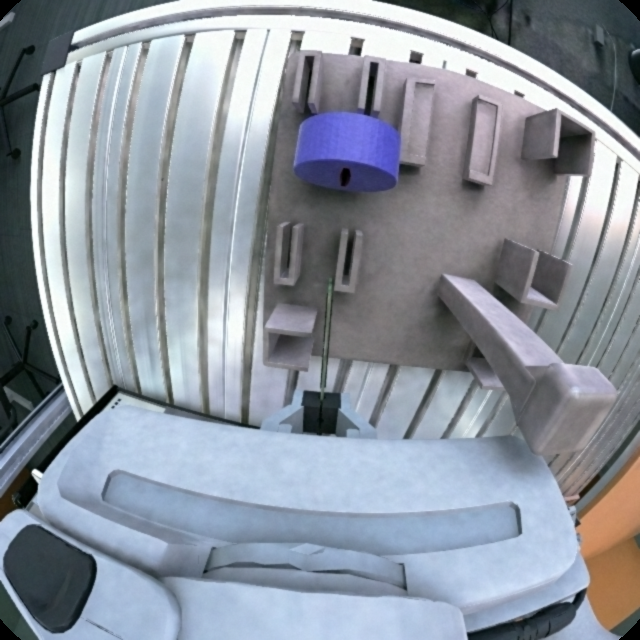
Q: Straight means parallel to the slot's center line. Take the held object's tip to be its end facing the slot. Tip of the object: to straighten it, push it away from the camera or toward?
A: Away
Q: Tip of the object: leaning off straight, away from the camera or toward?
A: Toward
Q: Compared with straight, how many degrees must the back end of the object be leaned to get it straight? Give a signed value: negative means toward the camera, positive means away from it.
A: -10°
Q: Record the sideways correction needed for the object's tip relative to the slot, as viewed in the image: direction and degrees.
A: Right, 3°
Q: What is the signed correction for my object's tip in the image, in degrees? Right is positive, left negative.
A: 3°
